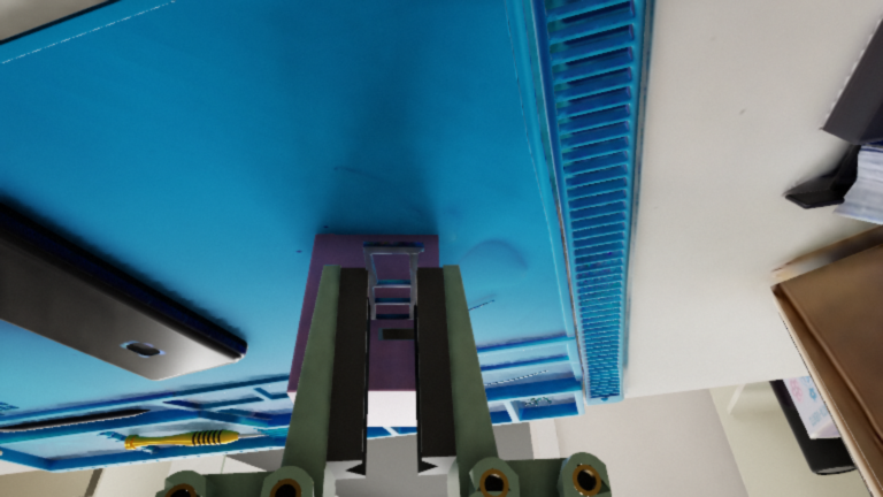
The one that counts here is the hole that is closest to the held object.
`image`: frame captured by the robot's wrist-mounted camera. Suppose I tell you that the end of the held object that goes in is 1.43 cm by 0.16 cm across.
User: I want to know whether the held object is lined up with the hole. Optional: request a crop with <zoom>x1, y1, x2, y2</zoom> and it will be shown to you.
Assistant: <zoom>280, 190, 490, 400</zoom>
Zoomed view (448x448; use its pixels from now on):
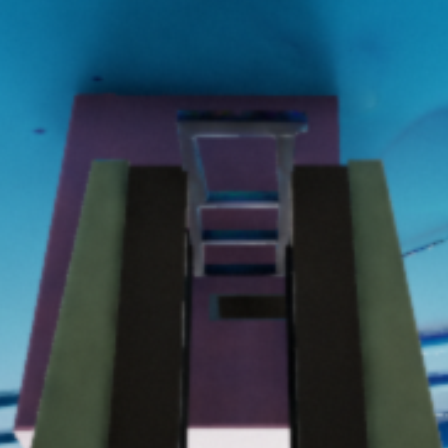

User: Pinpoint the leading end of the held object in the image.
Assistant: [241, 272]

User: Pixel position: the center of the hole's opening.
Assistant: [266, 306]

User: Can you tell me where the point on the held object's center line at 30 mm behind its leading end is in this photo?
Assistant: [234, 153]

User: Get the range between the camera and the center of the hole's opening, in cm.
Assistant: 17.5 cm

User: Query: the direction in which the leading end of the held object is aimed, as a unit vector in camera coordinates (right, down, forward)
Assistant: [-0.05, 0.62, 0.78]

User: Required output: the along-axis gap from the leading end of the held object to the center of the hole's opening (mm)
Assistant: 22 mm

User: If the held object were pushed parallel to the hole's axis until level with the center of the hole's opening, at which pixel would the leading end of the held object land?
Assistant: [246, 335]

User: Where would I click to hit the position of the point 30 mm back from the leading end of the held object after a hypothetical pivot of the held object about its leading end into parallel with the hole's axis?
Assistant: [230, 155]

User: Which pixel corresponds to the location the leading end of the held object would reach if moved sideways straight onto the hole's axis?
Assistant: [263, 241]

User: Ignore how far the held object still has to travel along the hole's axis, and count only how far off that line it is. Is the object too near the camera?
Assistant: Yes

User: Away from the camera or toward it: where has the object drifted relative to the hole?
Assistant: Toward it

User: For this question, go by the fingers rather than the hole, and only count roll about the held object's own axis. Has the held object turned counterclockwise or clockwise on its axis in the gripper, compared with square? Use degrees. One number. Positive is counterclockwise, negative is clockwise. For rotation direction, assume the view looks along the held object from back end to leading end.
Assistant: -1.2

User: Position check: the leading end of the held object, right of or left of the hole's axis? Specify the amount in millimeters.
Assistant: Left, 4 mm

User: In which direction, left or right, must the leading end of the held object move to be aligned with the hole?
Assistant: Right

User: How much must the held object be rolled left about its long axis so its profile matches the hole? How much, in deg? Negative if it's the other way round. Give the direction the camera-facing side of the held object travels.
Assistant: +1.1
